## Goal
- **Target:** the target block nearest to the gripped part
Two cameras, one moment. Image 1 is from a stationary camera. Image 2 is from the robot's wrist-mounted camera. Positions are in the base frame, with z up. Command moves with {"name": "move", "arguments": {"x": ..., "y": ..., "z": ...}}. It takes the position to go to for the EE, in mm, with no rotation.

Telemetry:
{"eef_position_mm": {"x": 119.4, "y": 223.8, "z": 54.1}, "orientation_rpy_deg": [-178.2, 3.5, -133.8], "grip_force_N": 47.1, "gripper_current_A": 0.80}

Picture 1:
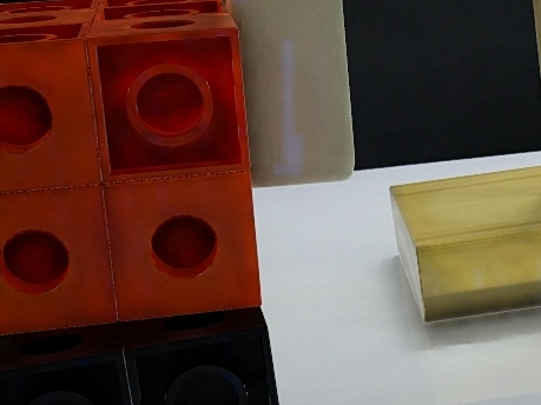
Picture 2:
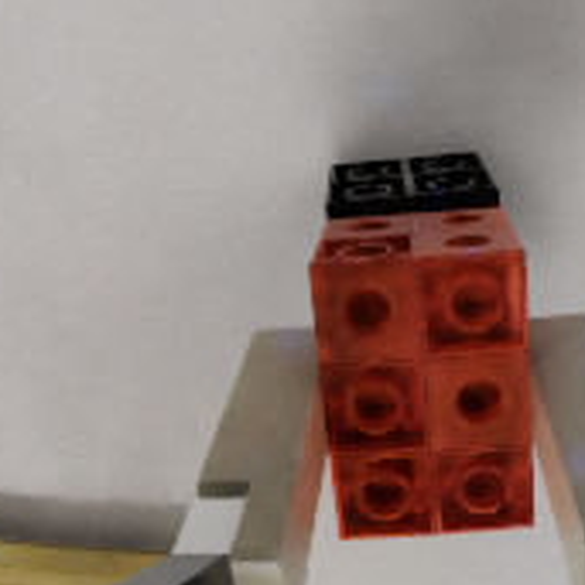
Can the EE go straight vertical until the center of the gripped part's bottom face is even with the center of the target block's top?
{"name": "move", "arguments": {"x": 119.4, "y": 223.8, "z": 49.0}}

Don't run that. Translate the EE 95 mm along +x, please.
{"name": "move", "arguments": {"x": 214.4, "y": 223.8, "z": 54.1}}
